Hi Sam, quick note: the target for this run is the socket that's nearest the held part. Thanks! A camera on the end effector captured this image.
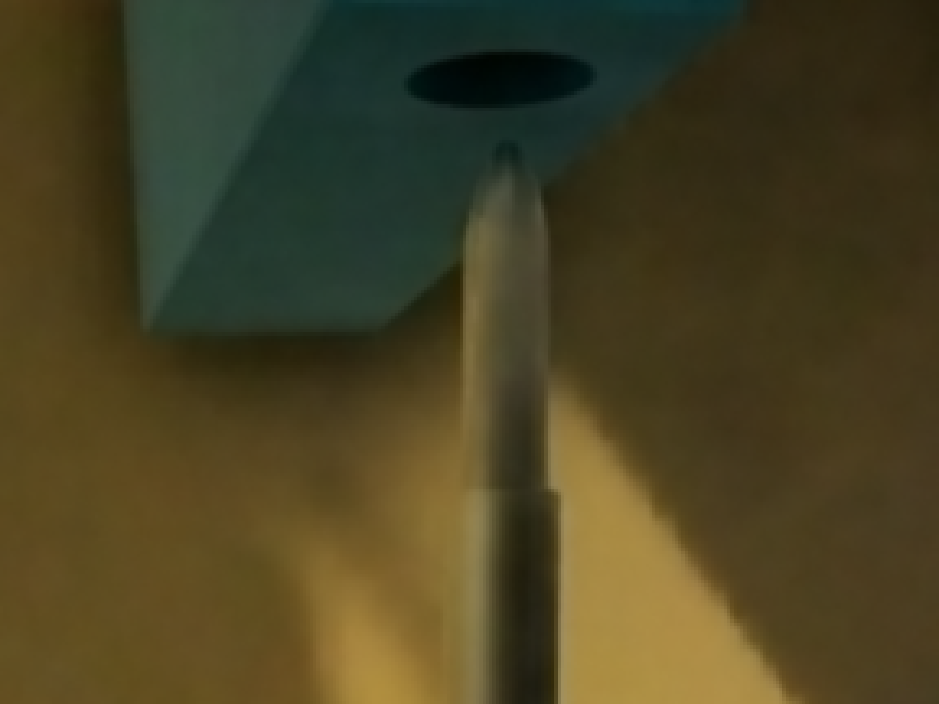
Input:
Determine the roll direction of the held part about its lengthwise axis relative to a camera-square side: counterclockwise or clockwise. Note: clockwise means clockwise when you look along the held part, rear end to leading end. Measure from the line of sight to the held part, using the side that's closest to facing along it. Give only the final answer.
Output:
Clockwise

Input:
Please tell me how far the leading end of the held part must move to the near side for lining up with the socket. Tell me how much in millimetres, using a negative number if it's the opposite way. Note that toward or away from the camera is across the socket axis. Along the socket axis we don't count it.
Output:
4.5

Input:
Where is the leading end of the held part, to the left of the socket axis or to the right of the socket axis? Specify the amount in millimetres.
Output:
0.2 mm right

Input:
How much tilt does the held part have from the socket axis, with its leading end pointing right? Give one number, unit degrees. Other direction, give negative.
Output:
4

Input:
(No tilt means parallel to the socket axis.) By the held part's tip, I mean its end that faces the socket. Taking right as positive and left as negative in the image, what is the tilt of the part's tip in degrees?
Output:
4°

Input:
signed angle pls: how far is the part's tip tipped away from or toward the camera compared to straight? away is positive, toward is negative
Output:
-4°
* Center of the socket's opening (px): (500,80)
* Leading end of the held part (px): (507,143)
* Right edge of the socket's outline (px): (596,75)
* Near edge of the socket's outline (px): (498,51)
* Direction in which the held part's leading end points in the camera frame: [0.01, -0.99, -0.11]
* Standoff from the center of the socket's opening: 2.7 mm
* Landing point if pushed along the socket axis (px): (505,100)
